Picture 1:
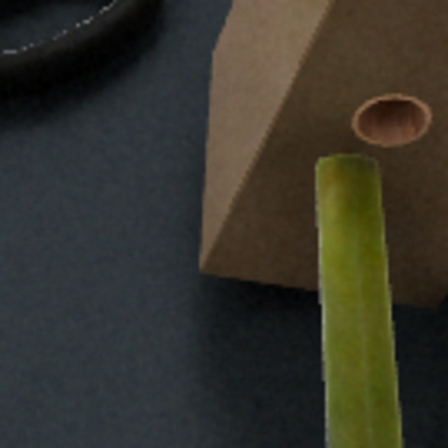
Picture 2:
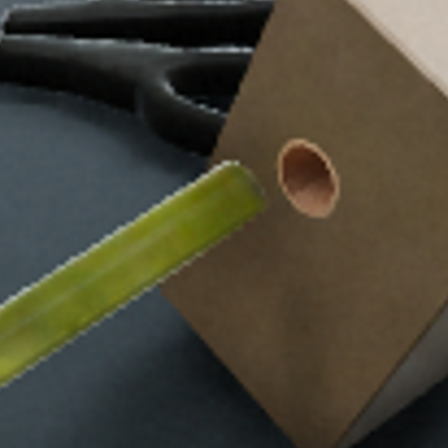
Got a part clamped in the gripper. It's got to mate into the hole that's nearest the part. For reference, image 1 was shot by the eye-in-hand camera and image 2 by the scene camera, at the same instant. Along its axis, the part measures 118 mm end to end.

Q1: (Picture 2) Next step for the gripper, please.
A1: Swing the part's back end 5° toward the top of the picture and 6° to the near side, pivoting on its leading end. Move the part 3 mm toward the bottom of the picture and 5 mm to the near side. Then guide it straight in.
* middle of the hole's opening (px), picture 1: (391, 121)
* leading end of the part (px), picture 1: (346, 158)
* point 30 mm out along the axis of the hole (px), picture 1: (417, 376)
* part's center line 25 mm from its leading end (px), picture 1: (358, 386)
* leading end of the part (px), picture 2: (250, 183)
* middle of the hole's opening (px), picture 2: (307, 179)
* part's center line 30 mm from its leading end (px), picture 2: (57, 314)
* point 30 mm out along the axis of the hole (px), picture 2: (114, 285)
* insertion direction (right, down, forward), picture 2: [0.74, -0.44, 0.51]
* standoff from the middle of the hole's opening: 4 mm
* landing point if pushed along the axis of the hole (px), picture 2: (271, 171)
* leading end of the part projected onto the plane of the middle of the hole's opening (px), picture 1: (344, 132)
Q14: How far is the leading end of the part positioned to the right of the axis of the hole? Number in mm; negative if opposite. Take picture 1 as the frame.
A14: -6
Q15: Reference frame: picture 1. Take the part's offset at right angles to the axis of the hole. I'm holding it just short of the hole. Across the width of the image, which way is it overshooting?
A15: To the left.
